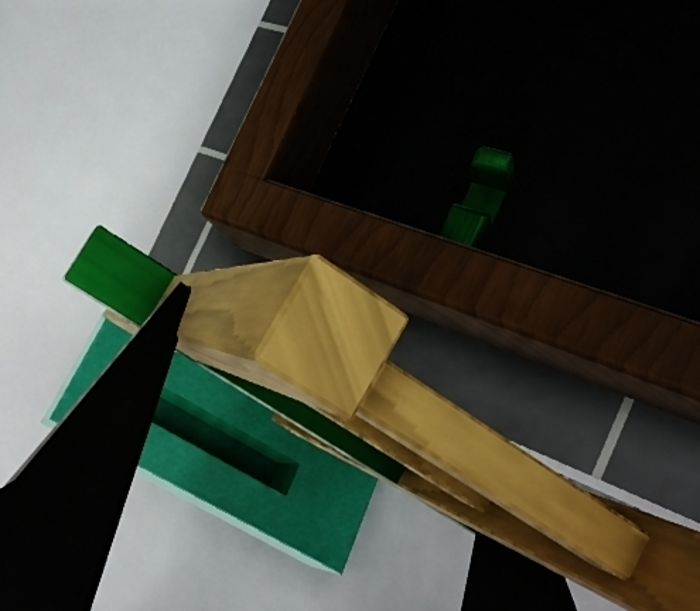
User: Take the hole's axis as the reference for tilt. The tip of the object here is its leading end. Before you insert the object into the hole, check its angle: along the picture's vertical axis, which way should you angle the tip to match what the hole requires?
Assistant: Down
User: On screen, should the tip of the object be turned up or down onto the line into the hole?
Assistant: down
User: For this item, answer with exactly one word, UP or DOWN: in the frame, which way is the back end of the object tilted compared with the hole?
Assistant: DOWN
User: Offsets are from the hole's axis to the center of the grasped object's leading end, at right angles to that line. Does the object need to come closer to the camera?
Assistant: No.
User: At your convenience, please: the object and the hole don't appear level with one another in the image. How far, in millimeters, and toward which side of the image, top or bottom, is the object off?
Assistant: Toward the top, 13 mm
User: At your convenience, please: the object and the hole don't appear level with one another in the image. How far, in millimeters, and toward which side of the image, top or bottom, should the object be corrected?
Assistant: Toward the bottom, 13 mm
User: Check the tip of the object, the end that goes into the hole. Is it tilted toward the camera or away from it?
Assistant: Away from it
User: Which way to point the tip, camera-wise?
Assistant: Toward the camera.
